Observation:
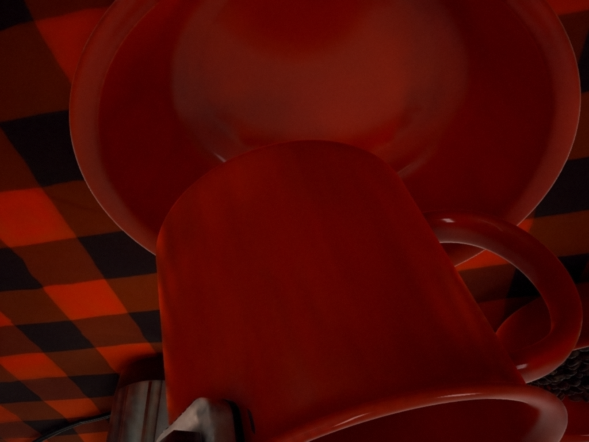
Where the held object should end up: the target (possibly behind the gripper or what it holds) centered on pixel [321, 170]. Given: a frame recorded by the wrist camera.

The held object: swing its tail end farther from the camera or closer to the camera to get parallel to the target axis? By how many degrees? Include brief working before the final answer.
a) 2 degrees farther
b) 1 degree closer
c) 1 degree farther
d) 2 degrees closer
If it were straight, the held object would be seen about 52° from end-on
It's seen about 50° from end-on
Its tail end leans 52 - 50 = 2° closer to the camera, so its leading end points farther from the camera
=> a

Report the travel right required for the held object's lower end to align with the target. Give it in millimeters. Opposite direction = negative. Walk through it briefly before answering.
Leading end at (284, 235), target at (321, 170)
Gap along the axis ≈ 25.2 mm
Pushed straight in, it lands at (284, 177)
Its miss has a component of 37.1 px left
Scale that way ≈ 2.96 px/mm
Offset = 37.1 / 2.96 = 12.5 mm
=> 12.5

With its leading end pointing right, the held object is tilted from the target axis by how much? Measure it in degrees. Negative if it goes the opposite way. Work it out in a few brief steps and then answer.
Leading end at (284, 235)
50 mm back along its center line: (330, 378)
If it were straight, that would be at (284, 389)
The difference has a component of 47.1 px right
At about 3.92 px/mm, that's 47.1 / 3.92 = 12.0 mm
Its tail end leans asin(12.0 / 50) = 14° that way, so its leading end points left
=> -14

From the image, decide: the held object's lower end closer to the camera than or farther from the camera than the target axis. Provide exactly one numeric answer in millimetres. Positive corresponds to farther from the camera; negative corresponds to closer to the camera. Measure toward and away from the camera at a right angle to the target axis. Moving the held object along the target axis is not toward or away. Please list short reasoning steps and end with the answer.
Leading end at (284, 235), target at (321, 170)
Gap along the axis ≈ 25.2 mm
Pushed straight in, it lands at (284, 177)
Its miss has a component of 5.6 px farther from the camera
Scale that way ≈ 2.07 px/mm
Offset = 5.6 / 2.07 = 2.7 mm
=> 2.7

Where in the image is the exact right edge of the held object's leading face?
(400, 211)

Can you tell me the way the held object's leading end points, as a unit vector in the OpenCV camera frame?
[-0.25, -0.71, 0.66]
